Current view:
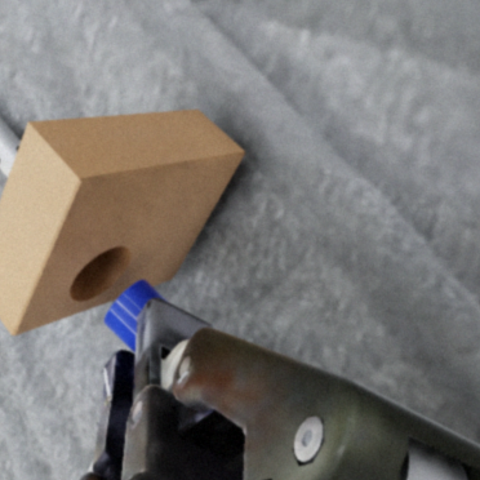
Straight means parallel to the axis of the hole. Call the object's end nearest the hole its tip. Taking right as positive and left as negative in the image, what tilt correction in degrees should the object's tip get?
6°
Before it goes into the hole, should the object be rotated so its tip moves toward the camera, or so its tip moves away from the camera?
It should be rotated so its tip moves away from the camera.
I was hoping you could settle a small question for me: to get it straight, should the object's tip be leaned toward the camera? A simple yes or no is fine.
No
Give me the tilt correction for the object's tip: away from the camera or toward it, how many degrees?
Away from the camera, 8°
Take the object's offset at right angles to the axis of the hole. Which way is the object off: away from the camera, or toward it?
away
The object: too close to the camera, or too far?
Too far
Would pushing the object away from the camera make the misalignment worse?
Yes
